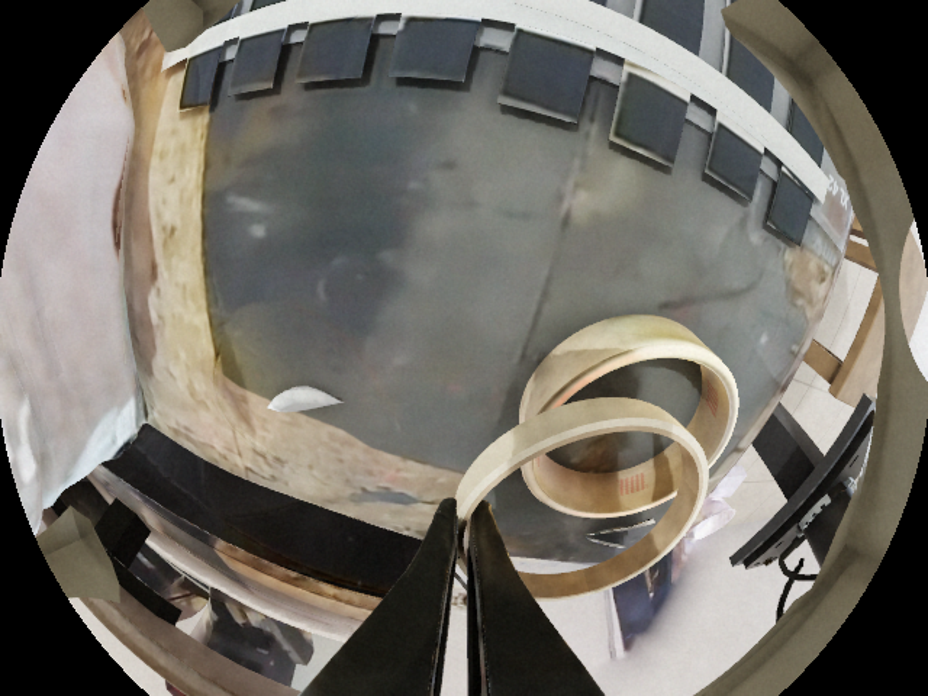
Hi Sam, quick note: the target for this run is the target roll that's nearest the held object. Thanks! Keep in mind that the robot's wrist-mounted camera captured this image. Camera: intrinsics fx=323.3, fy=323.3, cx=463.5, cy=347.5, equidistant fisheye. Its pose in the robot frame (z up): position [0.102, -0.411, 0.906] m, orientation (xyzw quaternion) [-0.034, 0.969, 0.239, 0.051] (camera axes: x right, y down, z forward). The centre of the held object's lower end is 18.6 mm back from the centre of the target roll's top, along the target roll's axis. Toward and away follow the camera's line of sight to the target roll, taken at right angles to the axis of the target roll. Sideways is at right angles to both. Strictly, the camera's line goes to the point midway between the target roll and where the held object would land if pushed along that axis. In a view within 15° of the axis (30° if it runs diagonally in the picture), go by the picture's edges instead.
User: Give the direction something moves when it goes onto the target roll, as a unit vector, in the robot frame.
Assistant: [0.00, 0.00, -1.00]
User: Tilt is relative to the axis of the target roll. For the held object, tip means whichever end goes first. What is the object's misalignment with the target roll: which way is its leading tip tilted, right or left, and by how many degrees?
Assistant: Left, 9 degrees
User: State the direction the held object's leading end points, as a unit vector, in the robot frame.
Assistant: [0.08, 0.19, -0.98]
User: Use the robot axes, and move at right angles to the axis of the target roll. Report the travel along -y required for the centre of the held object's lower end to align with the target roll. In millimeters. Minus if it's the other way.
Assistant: 10.6
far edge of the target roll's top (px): (647, 510)
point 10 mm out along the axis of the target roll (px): (645, 471)
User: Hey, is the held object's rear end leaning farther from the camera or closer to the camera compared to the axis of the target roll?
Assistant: closer
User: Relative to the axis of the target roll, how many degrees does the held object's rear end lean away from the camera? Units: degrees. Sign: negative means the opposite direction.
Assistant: -7
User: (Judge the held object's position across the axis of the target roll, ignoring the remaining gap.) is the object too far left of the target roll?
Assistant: yes
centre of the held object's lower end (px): (581, 510)
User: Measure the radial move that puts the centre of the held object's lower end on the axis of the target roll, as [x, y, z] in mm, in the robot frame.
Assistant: [-23.3, -10.6, 0.0]
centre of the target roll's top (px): (638, 452)
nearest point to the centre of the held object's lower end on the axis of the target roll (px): (652, 490)
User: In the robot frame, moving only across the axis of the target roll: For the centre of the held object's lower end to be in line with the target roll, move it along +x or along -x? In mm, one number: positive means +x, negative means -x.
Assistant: -23.3
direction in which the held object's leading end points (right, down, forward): [0.03, -0.29, 0.96]
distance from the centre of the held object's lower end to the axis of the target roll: 25.6 mm
